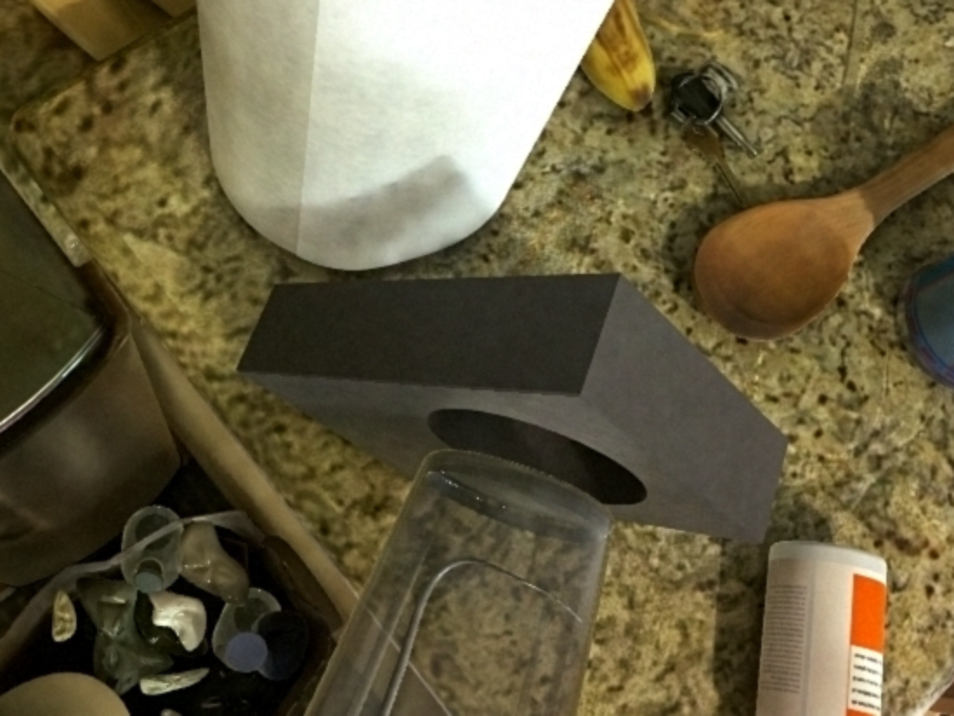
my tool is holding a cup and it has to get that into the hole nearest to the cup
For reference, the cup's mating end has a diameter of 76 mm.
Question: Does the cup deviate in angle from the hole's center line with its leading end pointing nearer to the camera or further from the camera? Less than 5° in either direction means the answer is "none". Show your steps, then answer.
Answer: If it were straight, the cup would be seen about 77° from end-on
It's seen about 77° from end-on
Its rear end leans 77 - 77 = 0°
=> none
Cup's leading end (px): (519, 486)
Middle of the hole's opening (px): (534, 458)
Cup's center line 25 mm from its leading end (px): (497, 553)
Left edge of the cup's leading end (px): (427, 454)
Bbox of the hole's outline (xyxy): [426, 408, 647, 505]
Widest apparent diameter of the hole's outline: 232 px
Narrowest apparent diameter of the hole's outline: 59 px
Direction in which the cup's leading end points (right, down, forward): [0.34, -0.88, 0.34]
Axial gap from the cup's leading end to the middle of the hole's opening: 10.3 mm
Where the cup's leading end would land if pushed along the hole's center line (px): (528, 460)
